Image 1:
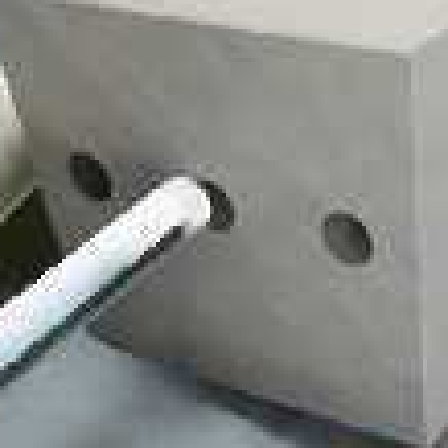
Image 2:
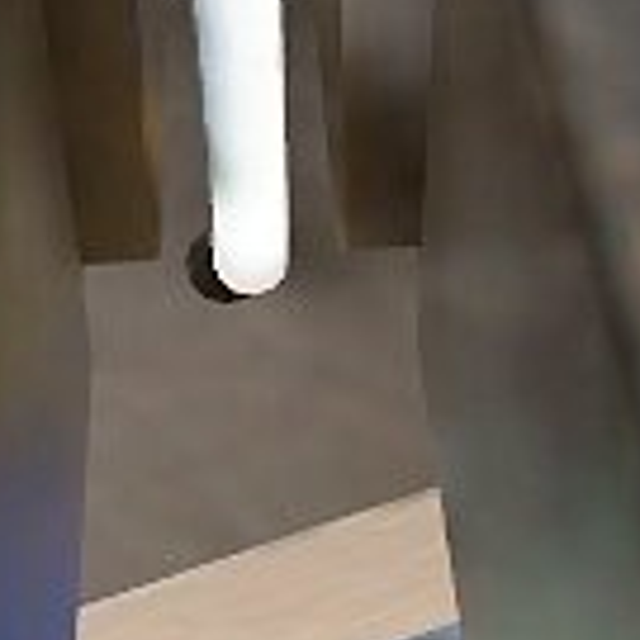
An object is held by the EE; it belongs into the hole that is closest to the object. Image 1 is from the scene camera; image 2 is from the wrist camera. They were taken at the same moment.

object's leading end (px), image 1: [191, 198]
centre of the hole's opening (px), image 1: [211, 206]
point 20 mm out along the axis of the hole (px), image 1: [120, 269]
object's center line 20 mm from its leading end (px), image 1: [102, 271]
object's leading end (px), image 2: [251, 262]
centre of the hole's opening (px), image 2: [226, 263]
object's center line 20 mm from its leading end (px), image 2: [244, 151]
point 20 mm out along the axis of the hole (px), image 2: [222, 166]
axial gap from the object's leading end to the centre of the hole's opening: 0.10 cm
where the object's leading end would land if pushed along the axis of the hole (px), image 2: [251, 267]
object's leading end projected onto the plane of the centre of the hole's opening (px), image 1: [195, 196]

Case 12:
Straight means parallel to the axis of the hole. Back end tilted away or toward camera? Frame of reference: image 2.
away

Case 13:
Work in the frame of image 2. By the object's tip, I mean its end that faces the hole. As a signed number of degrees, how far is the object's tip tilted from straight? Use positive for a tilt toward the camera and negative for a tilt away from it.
+4°

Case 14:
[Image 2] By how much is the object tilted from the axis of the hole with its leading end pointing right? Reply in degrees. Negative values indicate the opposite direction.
1

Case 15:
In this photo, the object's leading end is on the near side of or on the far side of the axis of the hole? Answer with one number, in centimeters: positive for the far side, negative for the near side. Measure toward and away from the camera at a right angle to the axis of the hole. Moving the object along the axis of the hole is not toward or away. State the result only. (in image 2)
-0.05

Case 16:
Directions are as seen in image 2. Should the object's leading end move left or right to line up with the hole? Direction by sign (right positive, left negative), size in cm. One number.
-0.27

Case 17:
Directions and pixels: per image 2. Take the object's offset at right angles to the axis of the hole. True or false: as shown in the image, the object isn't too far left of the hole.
True
